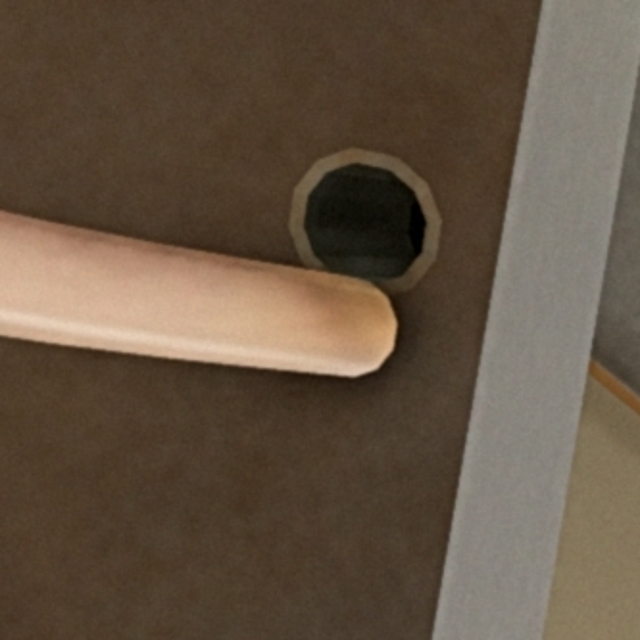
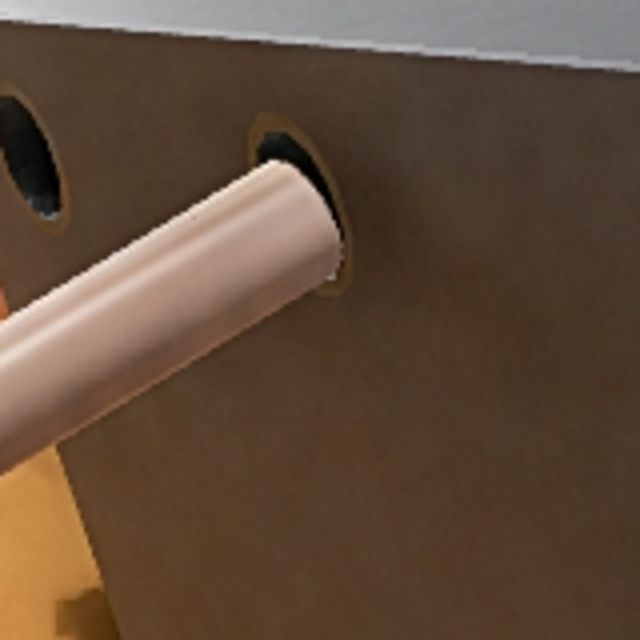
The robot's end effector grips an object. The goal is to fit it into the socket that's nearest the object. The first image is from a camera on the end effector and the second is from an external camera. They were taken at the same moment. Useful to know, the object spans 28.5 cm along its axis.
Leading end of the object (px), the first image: (351, 326)
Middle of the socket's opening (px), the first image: (364, 223)
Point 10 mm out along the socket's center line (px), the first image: (327, 220)
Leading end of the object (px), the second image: (309, 214)
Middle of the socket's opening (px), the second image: (299, 205)
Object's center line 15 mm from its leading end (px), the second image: (127, 319)
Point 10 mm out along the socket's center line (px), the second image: (181, 260)
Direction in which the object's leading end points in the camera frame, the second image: [0.86, -0.49, 0.13]
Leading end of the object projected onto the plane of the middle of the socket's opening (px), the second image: (356, 192)
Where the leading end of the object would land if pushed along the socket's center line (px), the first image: (365, 325)
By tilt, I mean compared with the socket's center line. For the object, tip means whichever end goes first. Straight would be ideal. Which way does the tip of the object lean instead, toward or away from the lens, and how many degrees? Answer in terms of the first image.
Toward the lens, 5°
